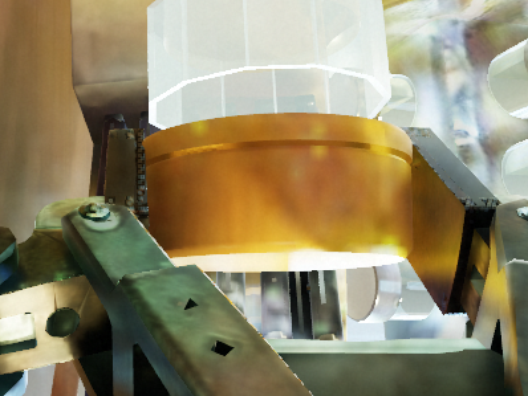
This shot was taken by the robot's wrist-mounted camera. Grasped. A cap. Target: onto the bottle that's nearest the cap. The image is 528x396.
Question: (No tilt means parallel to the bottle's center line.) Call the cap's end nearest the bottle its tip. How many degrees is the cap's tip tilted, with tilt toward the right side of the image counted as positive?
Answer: 2°
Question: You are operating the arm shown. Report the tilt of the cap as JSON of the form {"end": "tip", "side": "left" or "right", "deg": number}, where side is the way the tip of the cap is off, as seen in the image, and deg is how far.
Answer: {"end": "tip", "side": "right", "deg": 2}
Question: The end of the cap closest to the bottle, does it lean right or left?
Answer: It leans right.
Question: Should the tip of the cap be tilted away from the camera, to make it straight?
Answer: Yes
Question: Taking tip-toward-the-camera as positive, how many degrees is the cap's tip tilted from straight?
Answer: 3 degrees
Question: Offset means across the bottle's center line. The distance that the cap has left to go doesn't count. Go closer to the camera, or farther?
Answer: Closer.
